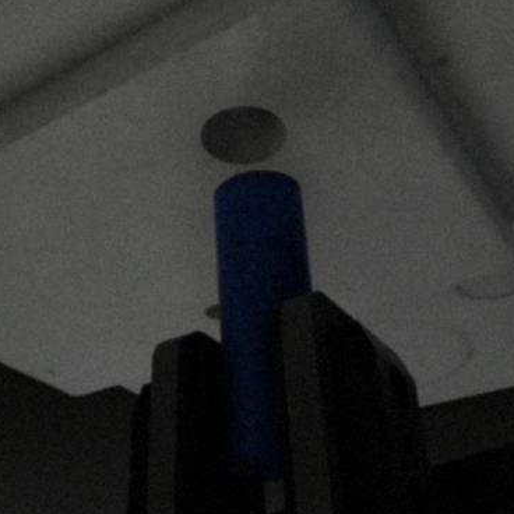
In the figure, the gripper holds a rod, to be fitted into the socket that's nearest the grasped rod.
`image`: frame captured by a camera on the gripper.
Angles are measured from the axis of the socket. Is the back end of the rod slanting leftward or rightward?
It slants rightward.
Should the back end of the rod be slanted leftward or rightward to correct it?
It should be slanted leftward.
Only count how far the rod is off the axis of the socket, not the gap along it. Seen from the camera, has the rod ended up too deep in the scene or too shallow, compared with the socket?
Too shallow
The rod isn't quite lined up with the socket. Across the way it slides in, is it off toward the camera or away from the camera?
toward
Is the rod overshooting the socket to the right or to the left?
right
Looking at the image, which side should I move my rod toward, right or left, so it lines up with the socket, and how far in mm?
Left, 2 mm
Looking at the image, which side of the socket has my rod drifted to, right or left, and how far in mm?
Right, 2 mm
